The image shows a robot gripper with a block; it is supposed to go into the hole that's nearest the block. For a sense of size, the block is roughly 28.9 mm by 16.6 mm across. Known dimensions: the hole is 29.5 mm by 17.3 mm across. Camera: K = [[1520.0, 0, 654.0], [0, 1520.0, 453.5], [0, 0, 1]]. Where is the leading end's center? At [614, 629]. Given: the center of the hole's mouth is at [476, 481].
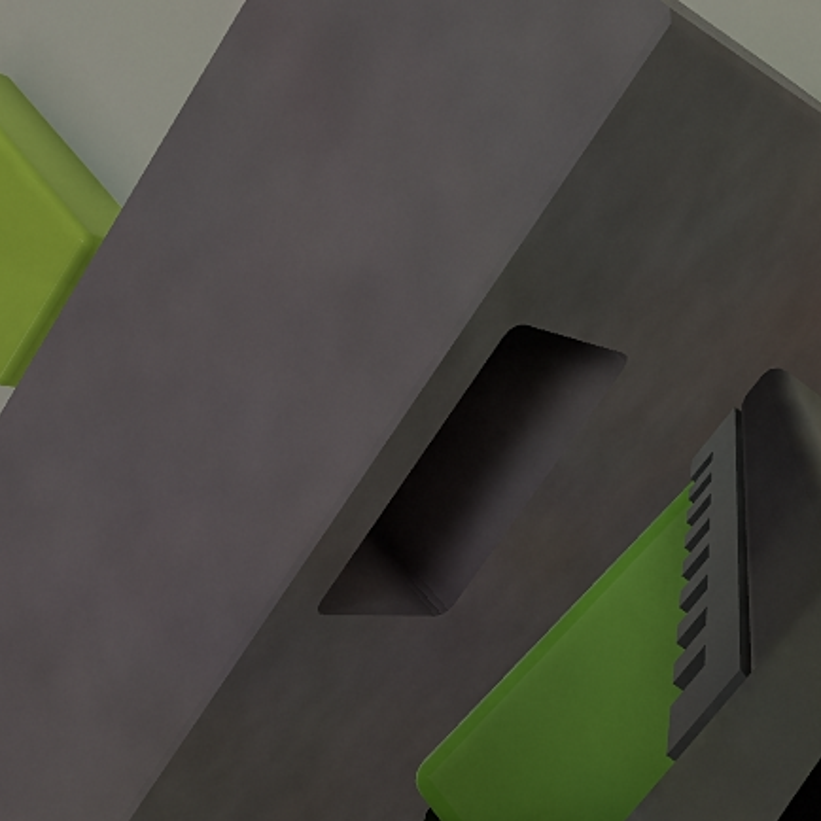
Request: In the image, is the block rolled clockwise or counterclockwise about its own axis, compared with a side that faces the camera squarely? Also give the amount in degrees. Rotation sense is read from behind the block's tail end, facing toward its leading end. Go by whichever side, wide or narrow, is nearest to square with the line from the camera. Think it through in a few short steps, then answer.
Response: Across its leading end, its midline runs from [462, 786] to [768, 469]
Square to the camera, that would run from [446, 781] to [777, 482]
So it's rolled about 10° counterclockwise
Answer: 10° counterclockwise
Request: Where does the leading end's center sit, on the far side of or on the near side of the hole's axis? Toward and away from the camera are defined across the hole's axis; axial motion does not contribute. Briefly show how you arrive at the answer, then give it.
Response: Leading end at [614, 629], hole at [476, 481]
Gap along the axis ≈ 25.5 mm
Pushed straight in, it lands at [393, 393]
Its miss has a component of 121.4 px to the near side
Scale that way ≈ 7.02 px/mm
Offset = 121.4 / 7.02 = 17.3 mm
Answer: Near side
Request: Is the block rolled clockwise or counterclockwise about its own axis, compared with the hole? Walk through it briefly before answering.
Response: Across its leading end, its midline runs from [462, 786] to [768, 469]
Matched to the hole, that would run from [490, 786] to [748, 460]
So it's rolled about 13° clockwise
Answer: Clockwise
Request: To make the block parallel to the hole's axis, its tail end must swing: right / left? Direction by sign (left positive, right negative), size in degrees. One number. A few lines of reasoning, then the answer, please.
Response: Leading end at [614, 629]
10 mm back along its center line: [713, 740]
If it were straight, that would be at [715, 738]
The difference has a component of 3.4 px left
At about 16.18 px/mm, that's 3.4 / 16.18 = 0.2 mm
Its tail end leans asin(0.2 / 10) = 1° that way, so its leading end points right
Answer: -1
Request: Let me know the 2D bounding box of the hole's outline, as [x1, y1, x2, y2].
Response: [311, 321, 632, 616]
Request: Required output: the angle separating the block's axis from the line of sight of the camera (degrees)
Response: 67
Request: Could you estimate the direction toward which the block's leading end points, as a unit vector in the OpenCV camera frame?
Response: [-0.63, -0.64, 0.45]
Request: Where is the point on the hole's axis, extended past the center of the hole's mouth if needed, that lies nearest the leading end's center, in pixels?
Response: [676, 695]
